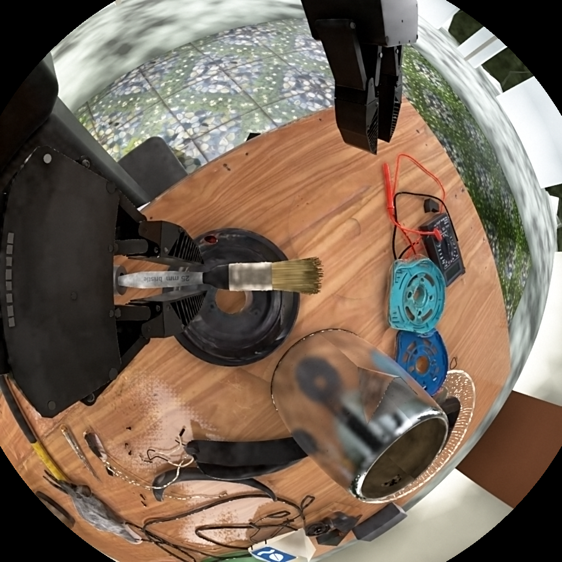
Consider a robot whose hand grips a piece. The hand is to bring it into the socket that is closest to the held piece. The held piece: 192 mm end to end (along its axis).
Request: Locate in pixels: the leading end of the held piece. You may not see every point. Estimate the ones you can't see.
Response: (119, 280)
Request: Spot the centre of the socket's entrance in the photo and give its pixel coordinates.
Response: (121, 280)
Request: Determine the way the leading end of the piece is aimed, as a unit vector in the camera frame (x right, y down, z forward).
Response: [-1.00, 0.02, 0.03]
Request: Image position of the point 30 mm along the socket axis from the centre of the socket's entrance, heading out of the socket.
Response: (147, 279)
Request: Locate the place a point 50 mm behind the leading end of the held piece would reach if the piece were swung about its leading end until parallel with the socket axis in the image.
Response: (164, 279)
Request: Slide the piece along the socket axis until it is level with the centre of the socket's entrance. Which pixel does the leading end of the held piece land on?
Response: (118, 280)
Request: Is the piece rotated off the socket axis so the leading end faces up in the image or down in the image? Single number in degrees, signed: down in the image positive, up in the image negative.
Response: 1
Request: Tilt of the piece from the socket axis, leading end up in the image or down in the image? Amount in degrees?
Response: Down, 1 degree
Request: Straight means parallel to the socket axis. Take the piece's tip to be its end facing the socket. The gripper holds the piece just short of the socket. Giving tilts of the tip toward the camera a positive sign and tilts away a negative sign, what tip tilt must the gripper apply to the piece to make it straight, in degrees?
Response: +14°
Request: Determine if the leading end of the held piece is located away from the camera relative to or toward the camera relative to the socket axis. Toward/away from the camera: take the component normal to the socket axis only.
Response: Toward
